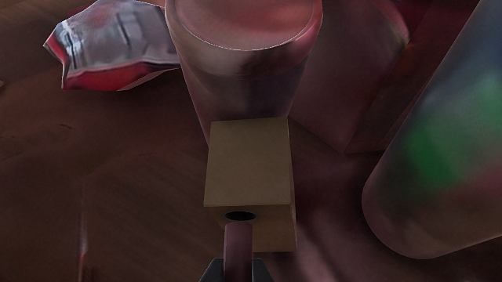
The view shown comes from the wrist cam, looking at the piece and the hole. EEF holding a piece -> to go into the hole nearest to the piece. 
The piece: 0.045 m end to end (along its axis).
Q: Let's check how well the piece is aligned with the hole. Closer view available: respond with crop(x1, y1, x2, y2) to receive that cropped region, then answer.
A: crop(190, 172, 300, 282)
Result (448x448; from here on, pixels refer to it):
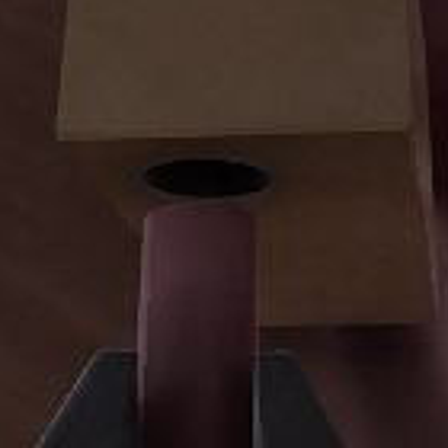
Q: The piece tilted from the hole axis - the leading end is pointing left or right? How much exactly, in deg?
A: 0°
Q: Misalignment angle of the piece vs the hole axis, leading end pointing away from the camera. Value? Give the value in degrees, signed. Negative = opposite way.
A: +6
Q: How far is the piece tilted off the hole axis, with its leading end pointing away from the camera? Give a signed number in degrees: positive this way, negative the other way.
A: +6
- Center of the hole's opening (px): (207, 179)
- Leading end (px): (201, 222)
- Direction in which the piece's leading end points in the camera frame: [0.01, -0.81, 0.58]
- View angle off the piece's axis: 69°
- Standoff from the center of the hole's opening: 4.3 mm
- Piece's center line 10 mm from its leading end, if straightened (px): (196, 341)
